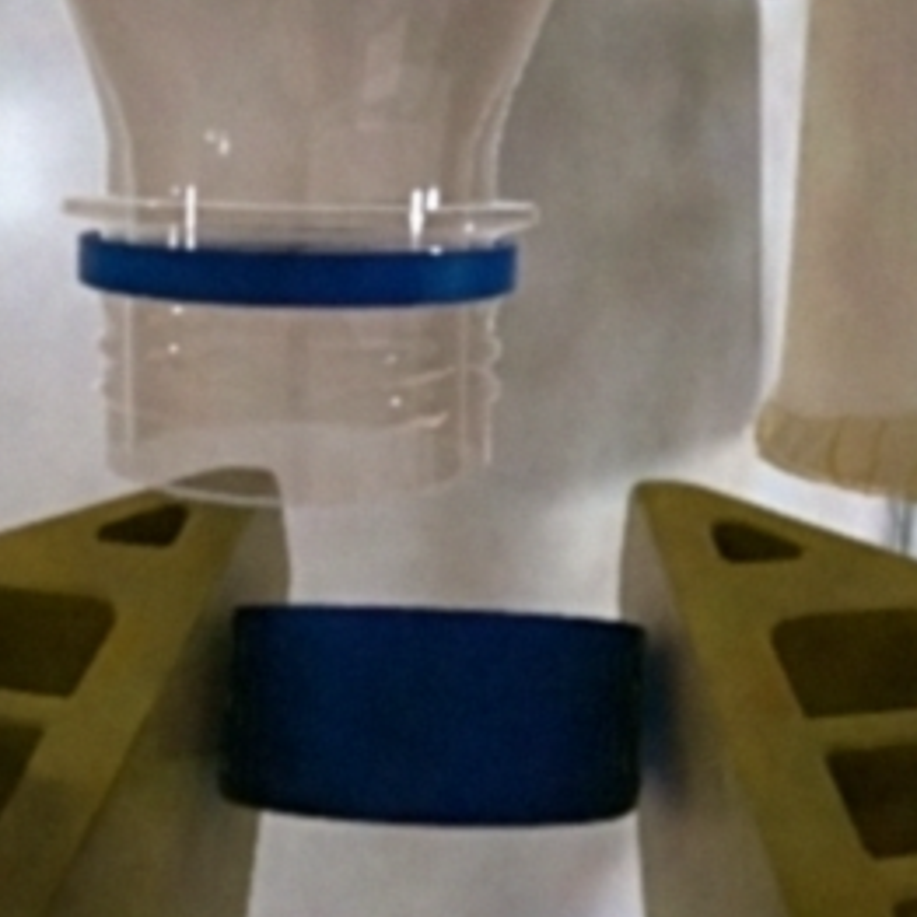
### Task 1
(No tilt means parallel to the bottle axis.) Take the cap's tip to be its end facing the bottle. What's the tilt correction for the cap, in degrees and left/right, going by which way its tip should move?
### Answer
2° left

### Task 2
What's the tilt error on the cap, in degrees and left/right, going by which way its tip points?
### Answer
2° right

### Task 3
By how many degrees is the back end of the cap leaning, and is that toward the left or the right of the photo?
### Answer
2°, toward the left.

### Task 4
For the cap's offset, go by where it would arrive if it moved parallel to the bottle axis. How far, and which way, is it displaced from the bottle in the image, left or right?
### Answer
9.0 mm right

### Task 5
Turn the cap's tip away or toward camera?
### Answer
toward
